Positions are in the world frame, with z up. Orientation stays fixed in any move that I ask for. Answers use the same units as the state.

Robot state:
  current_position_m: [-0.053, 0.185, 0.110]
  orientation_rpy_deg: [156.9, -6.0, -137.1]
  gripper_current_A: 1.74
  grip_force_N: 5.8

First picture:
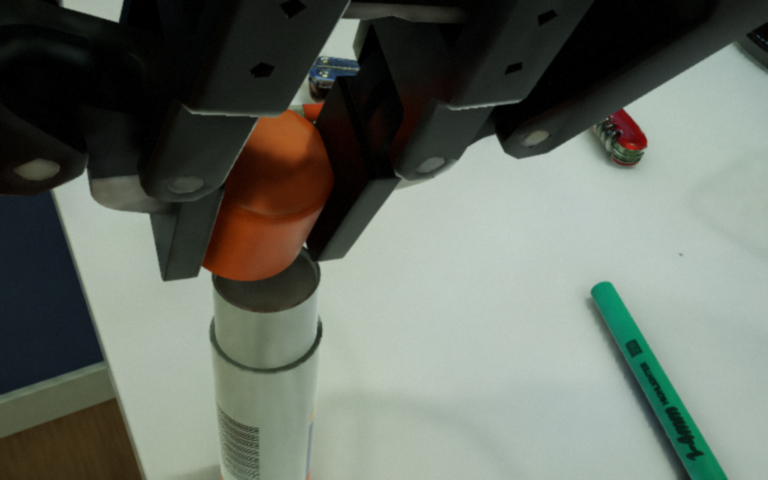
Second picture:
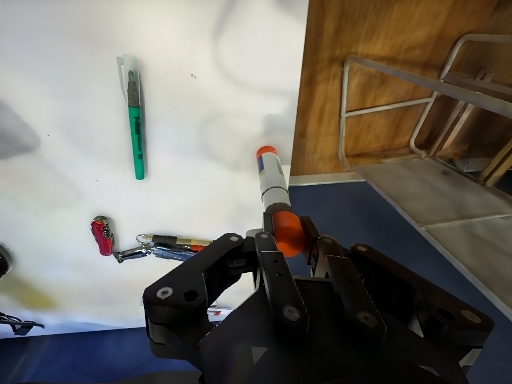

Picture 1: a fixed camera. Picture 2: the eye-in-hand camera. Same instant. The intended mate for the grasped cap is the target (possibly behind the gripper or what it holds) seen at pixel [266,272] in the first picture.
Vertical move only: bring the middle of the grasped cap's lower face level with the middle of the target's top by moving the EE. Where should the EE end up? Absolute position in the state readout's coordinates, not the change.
[-0.053, 0.185, 0.099]
